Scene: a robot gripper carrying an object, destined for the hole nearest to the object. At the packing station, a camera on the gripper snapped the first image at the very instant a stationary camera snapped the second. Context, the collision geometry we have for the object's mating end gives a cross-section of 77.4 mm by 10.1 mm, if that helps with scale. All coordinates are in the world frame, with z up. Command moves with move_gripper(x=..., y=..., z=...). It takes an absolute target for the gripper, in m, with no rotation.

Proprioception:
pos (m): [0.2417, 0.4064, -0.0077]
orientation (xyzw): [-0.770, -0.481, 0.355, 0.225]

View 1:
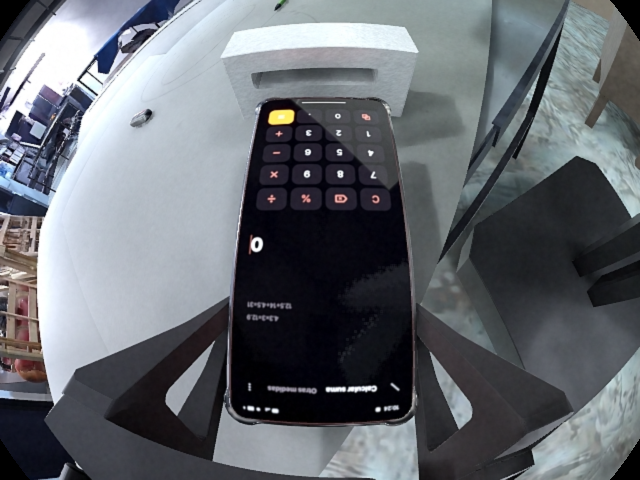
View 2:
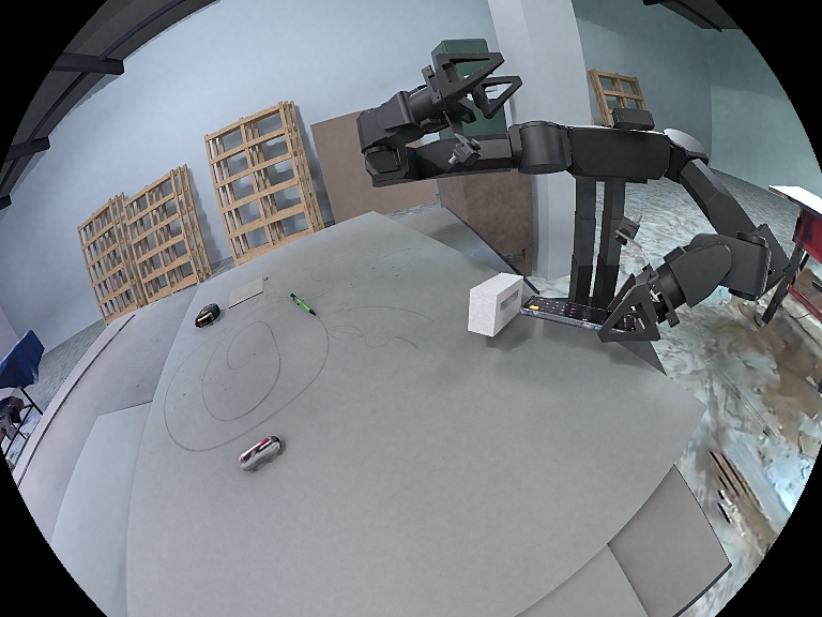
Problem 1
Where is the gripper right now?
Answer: [0.2417, 0.4064, -0.0077]
